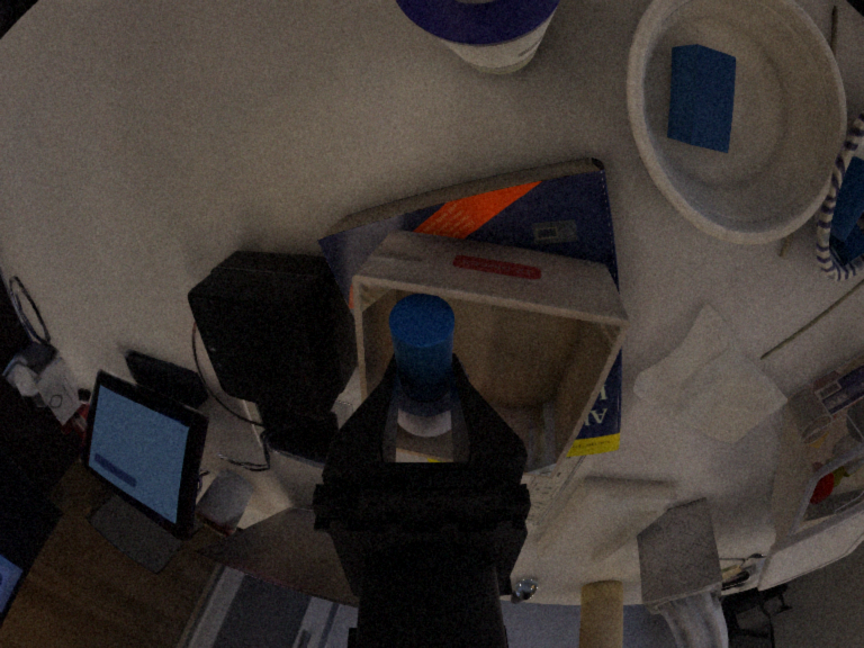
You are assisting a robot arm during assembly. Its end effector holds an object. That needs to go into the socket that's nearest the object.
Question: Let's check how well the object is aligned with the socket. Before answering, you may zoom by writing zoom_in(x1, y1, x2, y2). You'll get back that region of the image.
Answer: zoom_in(350, 250, 520, 420)
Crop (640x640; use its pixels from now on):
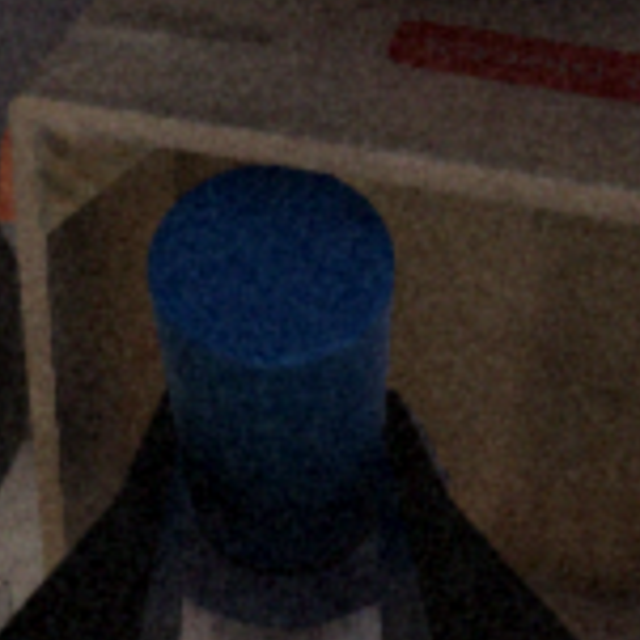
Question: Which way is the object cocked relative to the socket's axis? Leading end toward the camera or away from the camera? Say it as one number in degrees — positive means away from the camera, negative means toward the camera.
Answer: 2
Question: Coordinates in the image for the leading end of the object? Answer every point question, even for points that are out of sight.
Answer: [283, 482]
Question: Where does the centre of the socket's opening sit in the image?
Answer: [286, 485]
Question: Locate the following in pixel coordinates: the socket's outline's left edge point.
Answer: [187, 493]
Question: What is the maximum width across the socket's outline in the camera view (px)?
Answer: 198
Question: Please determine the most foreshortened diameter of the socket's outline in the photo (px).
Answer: 174
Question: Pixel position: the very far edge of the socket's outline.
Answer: [279, 400]
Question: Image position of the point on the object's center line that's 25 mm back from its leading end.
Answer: [278, 402]
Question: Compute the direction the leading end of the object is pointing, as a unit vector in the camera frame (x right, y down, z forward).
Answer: [0.01, 0.56, 0.83]
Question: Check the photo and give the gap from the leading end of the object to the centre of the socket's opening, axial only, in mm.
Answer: 4.3
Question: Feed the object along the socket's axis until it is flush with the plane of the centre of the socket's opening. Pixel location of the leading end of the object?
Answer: [284, 494]
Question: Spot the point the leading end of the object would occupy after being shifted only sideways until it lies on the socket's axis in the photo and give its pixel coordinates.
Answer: [285, 472]
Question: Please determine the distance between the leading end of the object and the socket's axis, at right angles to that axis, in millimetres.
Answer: 1.6
